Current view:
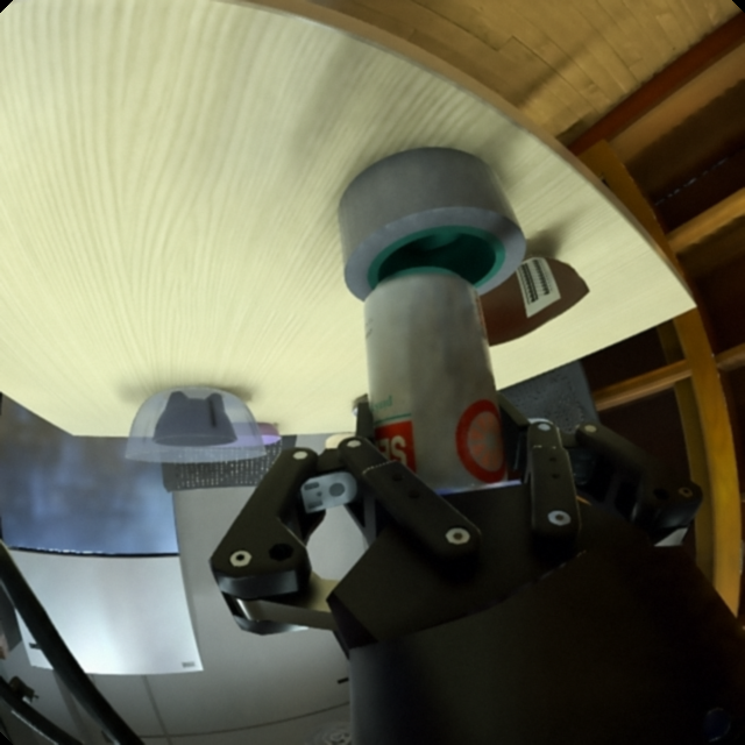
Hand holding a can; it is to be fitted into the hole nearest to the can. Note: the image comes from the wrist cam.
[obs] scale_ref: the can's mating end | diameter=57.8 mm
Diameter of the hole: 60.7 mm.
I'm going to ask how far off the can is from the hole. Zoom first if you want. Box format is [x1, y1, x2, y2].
[270, 170, 630, 530]
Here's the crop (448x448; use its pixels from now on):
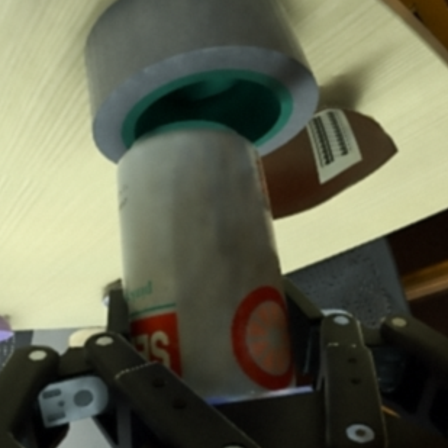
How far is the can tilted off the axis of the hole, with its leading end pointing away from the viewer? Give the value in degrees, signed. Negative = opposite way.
+2
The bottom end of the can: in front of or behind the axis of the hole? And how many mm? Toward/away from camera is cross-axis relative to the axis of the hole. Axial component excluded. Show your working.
Leading end at [185, 151], hole at [208, 124]
Gap along the axis ≈ 7.8 mm
Pushed straight in, it lands at [182, 135]
Its miss has a component of 4.5 px away from the viewer
Scale that way ≈ 1.23 px/mm
Offset = 4.5 / 1.23 = 3.7 mm
=> behind, 3.7 mm
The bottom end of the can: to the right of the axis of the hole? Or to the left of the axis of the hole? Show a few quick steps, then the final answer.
Leading end at [185, 151], hole at [208, 124]
Gap along the axis ≈ 7.8 mm
Pushed straight in, it lands at [182, 135]
Its miss has a component of 28.2 px to the left
Scale that way ≈ 2.45 px/mm
Offset = 28.2 / 2.45 = 11.5 mm
=> left
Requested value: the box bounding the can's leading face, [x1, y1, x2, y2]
[127, 118, 243, 177]
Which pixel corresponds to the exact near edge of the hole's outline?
[200, 81]
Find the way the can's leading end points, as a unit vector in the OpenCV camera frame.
[-0.06, -0.95, 0.30]
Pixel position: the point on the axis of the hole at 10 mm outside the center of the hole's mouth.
[214, 146]
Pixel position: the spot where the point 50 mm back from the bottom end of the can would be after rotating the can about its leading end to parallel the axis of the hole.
[209, 271]
